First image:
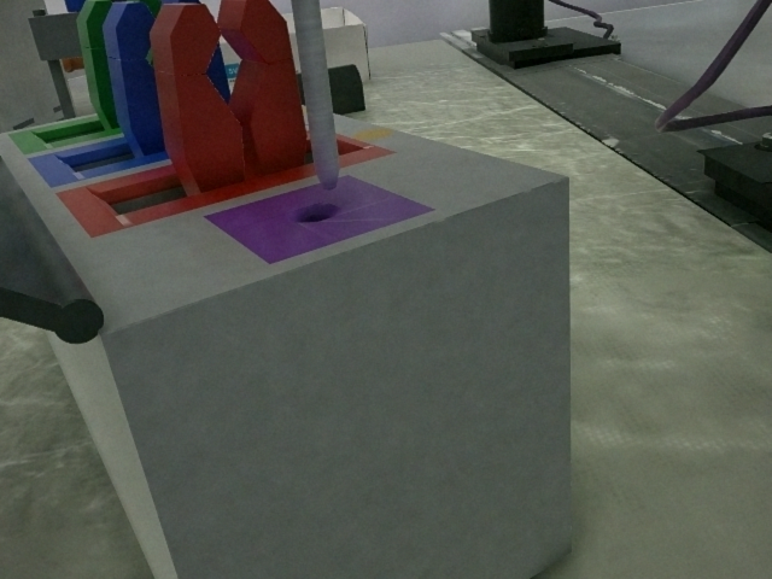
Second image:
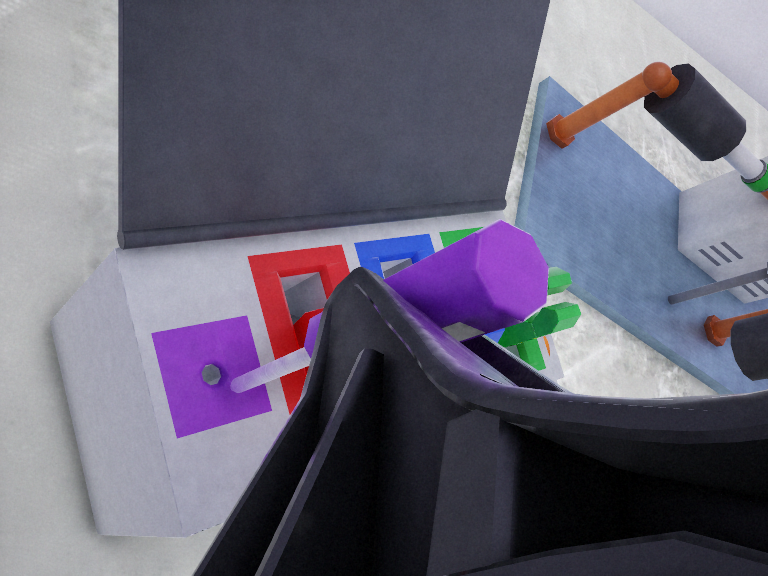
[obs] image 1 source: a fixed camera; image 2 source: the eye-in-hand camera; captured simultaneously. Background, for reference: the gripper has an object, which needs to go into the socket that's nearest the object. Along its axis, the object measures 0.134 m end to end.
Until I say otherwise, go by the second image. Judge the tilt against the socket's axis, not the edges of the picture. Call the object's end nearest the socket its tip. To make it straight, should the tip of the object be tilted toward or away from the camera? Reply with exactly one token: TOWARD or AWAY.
TOWARD
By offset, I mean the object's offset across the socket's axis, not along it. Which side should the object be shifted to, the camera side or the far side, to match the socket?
The camera side, 4 mm.
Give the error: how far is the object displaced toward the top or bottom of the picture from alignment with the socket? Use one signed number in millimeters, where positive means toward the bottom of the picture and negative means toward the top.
+7 mm
